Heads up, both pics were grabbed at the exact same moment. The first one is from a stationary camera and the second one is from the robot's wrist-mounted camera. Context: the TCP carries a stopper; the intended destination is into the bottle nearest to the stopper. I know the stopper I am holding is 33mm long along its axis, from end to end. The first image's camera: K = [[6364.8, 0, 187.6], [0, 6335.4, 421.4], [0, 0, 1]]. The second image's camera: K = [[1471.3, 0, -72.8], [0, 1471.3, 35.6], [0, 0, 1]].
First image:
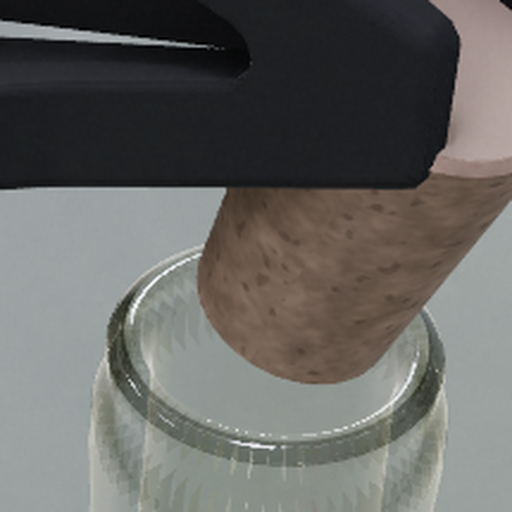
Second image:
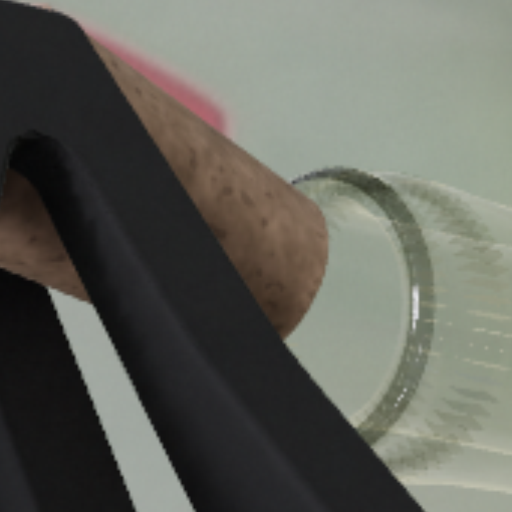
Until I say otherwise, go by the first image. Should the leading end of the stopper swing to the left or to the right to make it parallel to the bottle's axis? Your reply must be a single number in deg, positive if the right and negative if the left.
16.6
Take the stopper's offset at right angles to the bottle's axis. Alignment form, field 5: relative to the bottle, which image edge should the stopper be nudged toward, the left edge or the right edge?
Left edge
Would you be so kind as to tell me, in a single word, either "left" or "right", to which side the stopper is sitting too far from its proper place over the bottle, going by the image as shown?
right
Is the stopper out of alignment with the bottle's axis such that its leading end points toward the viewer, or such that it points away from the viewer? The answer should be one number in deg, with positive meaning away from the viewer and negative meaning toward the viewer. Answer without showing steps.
9.3
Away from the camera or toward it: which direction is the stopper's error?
Toward the camera.
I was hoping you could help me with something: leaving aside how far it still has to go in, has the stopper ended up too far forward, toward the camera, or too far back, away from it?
forward
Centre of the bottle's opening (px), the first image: [277, 340]
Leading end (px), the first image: [290, 306]
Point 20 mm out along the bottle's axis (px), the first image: [295, 151]
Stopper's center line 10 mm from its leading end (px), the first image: [334, 233]
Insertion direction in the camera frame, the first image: [-0.06, 0.74, 0.67]
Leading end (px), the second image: [272, 281]
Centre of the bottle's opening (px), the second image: [309, 308]
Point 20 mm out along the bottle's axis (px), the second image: [139, 276]
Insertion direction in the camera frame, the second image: [0.86, 0.22, 0.45]
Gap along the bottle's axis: 5.1 mm
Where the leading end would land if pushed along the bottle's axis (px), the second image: [313, 290]
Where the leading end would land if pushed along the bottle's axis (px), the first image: [286, 354]
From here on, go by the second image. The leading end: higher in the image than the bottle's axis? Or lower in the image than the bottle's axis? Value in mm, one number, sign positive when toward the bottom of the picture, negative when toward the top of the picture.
-1.8
